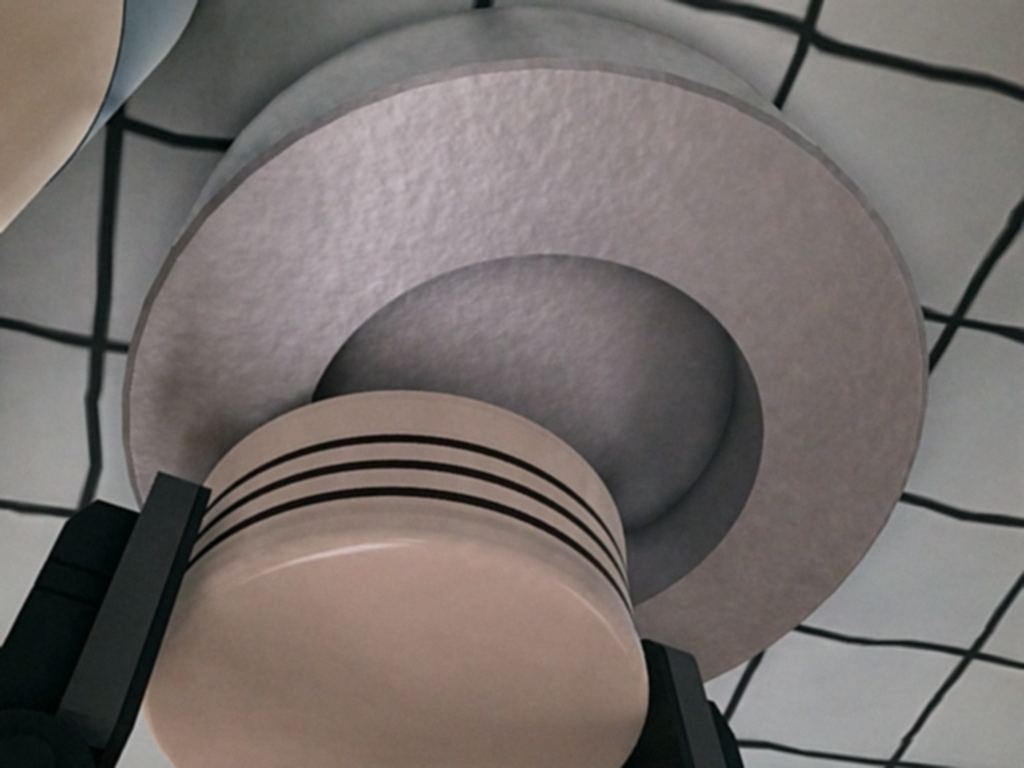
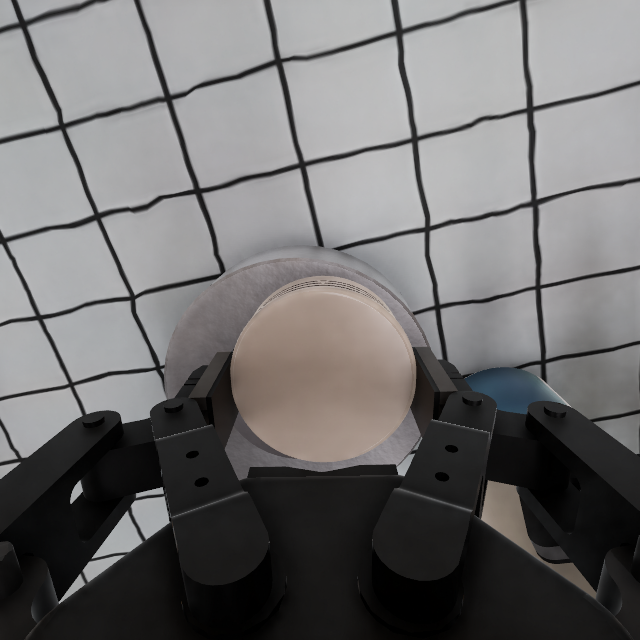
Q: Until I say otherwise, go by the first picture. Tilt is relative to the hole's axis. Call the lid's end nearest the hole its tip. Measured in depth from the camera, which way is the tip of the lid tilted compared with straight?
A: Toward the camera
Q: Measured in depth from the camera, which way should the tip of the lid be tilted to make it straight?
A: Away from the camera
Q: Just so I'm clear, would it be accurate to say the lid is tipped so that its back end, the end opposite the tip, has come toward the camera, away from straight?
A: No
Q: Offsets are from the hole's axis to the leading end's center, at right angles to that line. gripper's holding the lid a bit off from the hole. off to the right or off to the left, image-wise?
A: to the left
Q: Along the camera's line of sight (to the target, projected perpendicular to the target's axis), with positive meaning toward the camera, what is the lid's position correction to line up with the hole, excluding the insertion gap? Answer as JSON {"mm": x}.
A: {"mm": 12}
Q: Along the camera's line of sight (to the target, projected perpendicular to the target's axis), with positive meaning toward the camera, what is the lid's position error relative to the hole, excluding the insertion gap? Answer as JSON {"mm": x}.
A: {"mm": -12}
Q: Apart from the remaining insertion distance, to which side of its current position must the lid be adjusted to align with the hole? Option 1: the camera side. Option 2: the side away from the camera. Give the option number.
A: 1
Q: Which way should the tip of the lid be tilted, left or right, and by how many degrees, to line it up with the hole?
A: Left, 3 degrees
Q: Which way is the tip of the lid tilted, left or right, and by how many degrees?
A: Right, 3 degrees
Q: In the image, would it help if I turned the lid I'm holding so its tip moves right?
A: No
